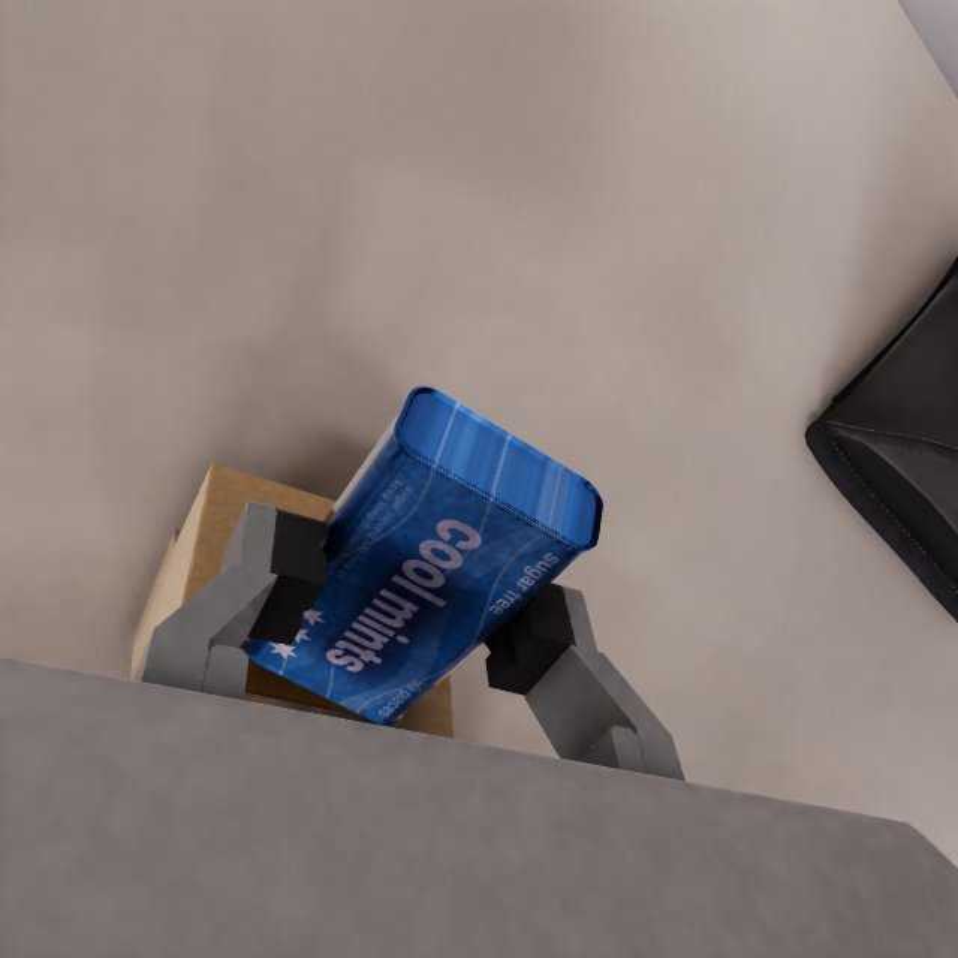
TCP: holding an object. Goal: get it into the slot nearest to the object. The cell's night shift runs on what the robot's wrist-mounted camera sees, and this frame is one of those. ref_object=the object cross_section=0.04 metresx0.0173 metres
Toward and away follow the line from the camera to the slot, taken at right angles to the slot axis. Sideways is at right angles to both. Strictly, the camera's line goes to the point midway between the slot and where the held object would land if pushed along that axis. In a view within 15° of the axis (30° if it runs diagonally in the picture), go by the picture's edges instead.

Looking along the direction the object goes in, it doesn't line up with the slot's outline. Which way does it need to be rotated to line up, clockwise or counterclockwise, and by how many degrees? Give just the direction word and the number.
counterclockwise 15
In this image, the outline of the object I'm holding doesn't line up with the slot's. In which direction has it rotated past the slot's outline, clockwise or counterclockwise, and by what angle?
Clockwise, 15°.
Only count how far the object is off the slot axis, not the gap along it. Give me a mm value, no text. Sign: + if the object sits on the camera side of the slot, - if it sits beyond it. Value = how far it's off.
-3
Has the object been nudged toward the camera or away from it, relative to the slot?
Away from it
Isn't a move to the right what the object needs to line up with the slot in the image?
No
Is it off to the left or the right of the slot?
right
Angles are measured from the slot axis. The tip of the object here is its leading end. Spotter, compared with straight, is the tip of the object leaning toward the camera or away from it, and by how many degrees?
Away from the camera, 6°
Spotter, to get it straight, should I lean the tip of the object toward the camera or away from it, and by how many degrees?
Toward the camera, 6°
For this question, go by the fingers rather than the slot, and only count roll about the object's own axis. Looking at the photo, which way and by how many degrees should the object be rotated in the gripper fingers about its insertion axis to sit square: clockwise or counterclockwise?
counterclockwise, 15°
